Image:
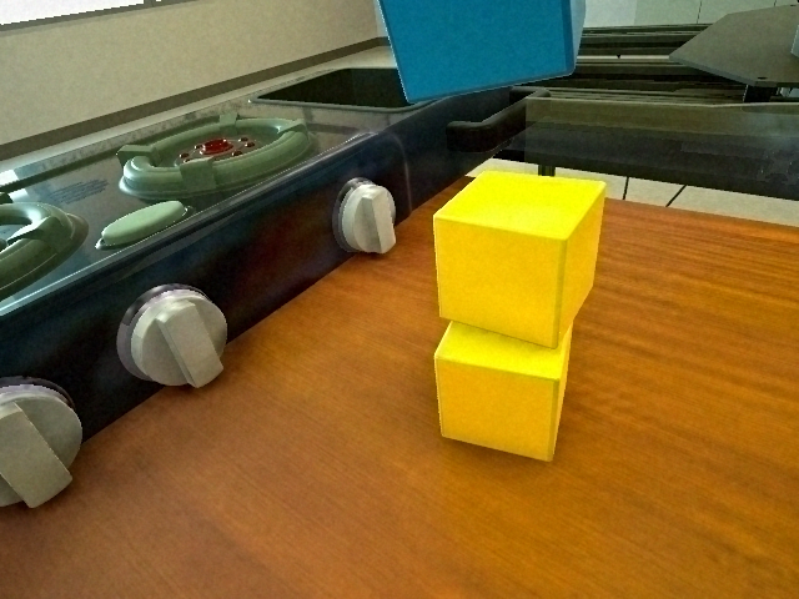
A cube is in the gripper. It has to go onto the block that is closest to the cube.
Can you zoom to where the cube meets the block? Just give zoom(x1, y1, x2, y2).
zoom(310, 0, 700, 390)
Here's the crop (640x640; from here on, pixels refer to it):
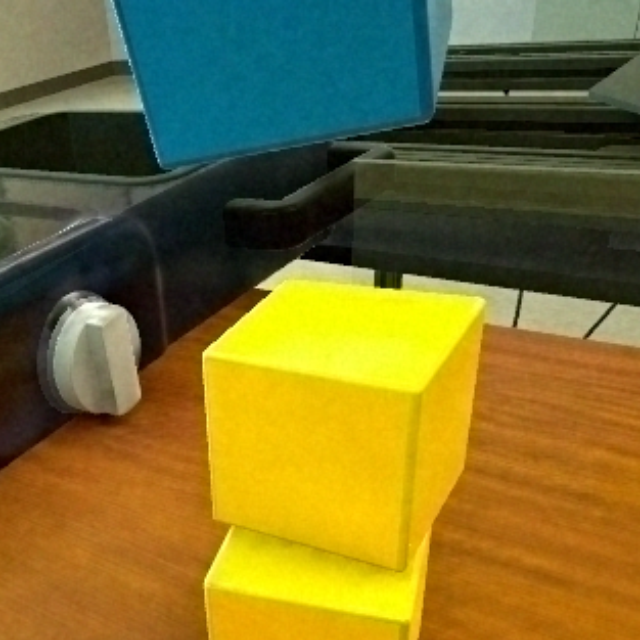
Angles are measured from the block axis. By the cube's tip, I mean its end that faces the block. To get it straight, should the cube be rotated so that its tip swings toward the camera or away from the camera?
Toward the camera
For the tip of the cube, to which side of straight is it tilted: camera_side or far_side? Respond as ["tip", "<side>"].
["tip", "far_side"]
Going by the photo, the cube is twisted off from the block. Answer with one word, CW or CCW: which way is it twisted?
CCW
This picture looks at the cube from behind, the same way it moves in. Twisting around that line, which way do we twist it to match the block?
Clockwise.
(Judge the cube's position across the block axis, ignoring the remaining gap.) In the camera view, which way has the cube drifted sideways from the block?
To the left
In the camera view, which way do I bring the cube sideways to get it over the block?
To the right
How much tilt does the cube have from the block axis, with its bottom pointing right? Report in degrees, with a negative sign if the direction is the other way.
9
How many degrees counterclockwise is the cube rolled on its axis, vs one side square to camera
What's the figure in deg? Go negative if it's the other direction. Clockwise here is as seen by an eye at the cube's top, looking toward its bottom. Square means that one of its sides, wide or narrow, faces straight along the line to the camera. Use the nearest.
-14
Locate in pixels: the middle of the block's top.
(344, 324)
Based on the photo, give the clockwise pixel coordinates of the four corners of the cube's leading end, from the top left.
(221, 78), (453, 24), (434, 124), (157, 174)
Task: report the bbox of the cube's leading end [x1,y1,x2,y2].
[157, 24, 453, 174]
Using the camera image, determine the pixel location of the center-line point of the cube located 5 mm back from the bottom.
(302, 51)
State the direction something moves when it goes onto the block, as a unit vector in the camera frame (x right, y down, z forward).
[0.12, 0.81, 0.57]
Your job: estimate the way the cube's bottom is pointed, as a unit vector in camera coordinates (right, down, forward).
[0.30, 0.70, 0.65]
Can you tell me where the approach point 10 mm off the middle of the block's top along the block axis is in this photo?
(346, 252)
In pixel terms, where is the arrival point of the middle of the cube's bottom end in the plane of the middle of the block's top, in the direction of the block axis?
(310, 331)
